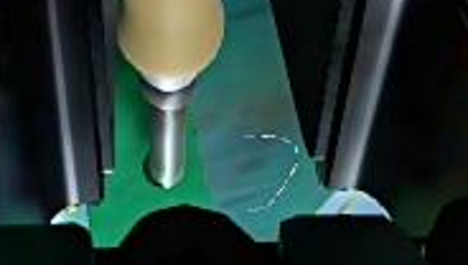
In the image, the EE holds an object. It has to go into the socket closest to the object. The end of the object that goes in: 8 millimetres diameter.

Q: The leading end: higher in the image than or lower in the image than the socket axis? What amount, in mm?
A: Lower, 4.6 mm

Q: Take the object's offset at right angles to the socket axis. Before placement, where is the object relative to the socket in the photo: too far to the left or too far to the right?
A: It's too far to the right.

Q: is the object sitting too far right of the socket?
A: yes

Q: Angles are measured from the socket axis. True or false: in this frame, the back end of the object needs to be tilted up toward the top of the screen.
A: False

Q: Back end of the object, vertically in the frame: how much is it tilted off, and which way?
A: 4°, up

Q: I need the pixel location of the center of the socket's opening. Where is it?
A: (159, 167)

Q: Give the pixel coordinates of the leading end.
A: (167, 185)

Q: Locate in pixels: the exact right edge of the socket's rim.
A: (177, 166)

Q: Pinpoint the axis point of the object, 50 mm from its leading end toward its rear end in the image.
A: (168, 94)

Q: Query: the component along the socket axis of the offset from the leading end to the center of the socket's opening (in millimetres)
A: 1.9 mm

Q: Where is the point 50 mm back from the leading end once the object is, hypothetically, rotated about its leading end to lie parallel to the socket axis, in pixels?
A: (167, 114)

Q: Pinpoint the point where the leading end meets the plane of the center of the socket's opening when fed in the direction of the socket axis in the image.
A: (167, 187)
